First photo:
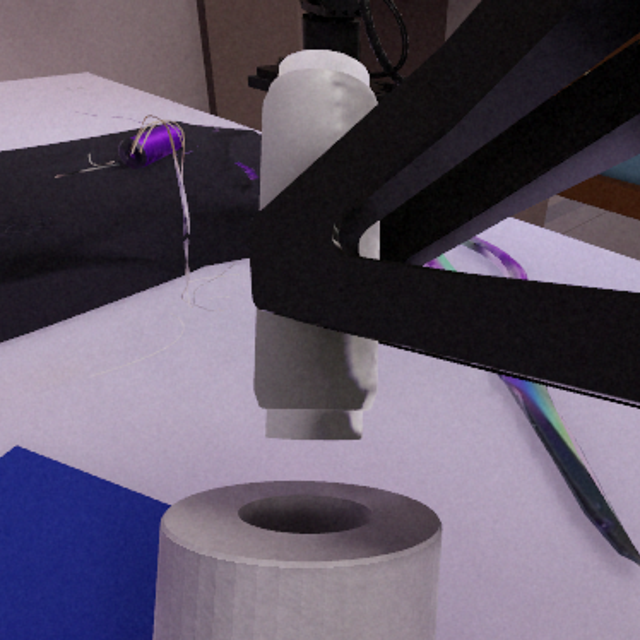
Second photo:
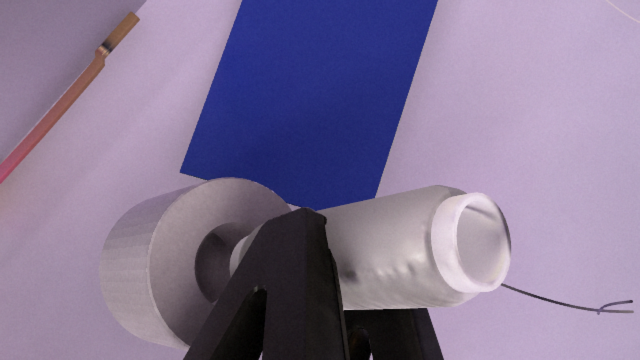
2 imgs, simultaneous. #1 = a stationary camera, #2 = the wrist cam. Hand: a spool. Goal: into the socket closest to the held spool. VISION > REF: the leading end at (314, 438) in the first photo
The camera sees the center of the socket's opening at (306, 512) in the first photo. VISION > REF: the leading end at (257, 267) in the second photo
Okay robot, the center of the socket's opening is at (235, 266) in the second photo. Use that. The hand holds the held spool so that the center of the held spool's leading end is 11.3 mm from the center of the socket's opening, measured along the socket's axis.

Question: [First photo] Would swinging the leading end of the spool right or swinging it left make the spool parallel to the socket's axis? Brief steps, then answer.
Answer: Leading end at (314, 438)
50 mm back along its center line: (322, 120)
If it were straight, that would be at (335, 107)
The difference has a component of 12.3 px left
At about 6.53 px/mm, that's 12.3 / 6.53 = 1.9 mm
Its back end leans asin(1.9 / 50) = 2° that way, so its leading end points right
Answer: left

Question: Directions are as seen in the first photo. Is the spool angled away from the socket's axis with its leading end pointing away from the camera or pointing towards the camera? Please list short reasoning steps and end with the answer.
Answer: If it were straight, the spool would be seen about 80° from end-on
It's seen about 87° from end-on
Its back end leans 87 - 80 = 7° away from the camera, so its leading end points towards the camera
Answer: towards

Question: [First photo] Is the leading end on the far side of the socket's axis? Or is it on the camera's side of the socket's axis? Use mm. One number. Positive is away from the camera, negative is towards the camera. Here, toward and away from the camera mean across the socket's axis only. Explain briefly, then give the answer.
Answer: The first photo: leading end at (314, 438), socket at (306, 512)
The second photo: leading end at (257, 267), socket at (235, 266)
Let g be the gap along the axis, d the offset away from the first photo's camera, and s the offset to the right in the first photo
s ≈ 0.4 mm
In the first photo it looks 10.7 mm out along the axis: 0.96 g + 0.28 d = 10.7
In the second photo it looks 4.7 mm out along the axis: 0.44 g + 0.89 d + 0.12 s = 4.7
Solving: g = 11.2 mm, d = -0.3 mm
Answer: -0.3
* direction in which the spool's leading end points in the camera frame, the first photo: [-0.01, 0.99, -0.10]
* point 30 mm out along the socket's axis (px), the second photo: (306, 264)
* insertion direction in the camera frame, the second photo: [-0.55, 0.13, 0.82]
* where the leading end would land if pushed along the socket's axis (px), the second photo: (234, 268)
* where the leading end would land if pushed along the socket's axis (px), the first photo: (309, 513)
